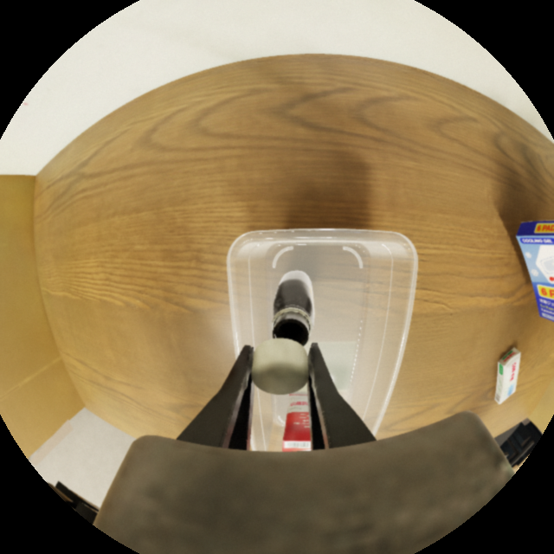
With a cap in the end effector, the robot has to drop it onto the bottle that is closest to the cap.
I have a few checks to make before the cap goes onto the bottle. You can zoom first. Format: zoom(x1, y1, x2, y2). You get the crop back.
zoom(240, 280, 350, 390)
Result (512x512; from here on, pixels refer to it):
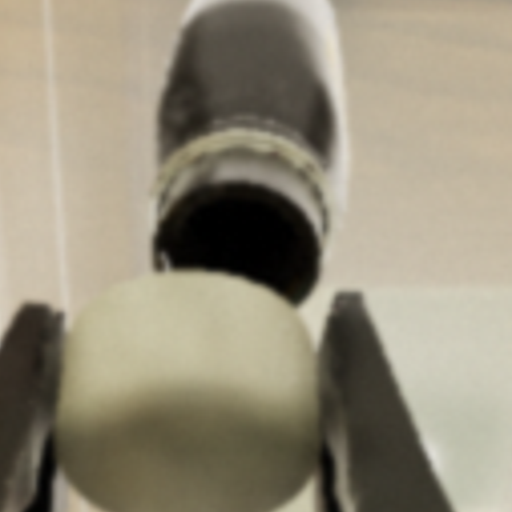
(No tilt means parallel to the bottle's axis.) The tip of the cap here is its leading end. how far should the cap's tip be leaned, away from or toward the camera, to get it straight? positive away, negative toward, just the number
+11°
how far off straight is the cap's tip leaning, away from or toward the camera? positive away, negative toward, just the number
-11°
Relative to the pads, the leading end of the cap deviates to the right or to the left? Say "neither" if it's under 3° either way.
neither
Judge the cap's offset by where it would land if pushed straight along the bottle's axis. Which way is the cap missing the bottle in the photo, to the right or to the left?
It's missing it to the left.
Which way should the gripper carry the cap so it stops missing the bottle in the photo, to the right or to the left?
It should carry it to the right.
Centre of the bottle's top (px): (235, 259)
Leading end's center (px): (189, 361)
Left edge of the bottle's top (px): (150, 243)
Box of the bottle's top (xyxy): [150, 181, 322, 331]
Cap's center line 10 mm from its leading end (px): (188, 424)
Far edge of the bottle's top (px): (221, 329)
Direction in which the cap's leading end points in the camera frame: [0.03, -0.41, 0.91]
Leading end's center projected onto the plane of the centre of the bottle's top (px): (212, 258)
